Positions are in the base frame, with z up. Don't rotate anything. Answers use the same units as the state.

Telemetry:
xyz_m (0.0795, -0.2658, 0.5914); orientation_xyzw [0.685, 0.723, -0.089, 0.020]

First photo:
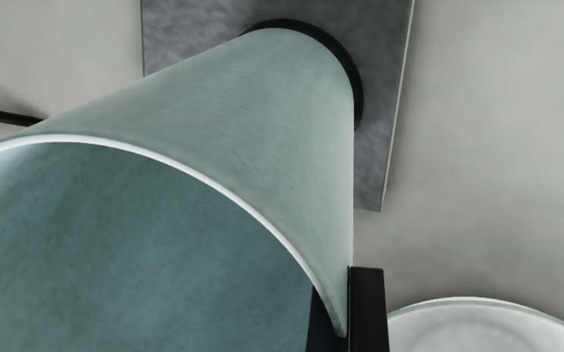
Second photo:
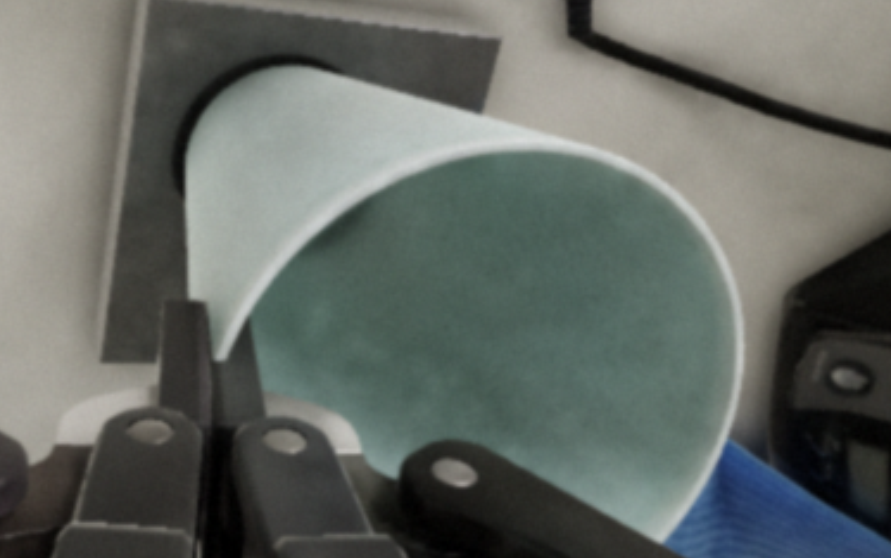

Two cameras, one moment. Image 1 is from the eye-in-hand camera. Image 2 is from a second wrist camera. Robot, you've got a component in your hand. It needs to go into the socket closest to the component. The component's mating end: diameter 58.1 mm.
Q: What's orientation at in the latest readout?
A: [0.685, 0.723, -0.089, 0.020]
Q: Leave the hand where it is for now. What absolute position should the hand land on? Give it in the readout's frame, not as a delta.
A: (0.0795, -0.2658, 0.5914)
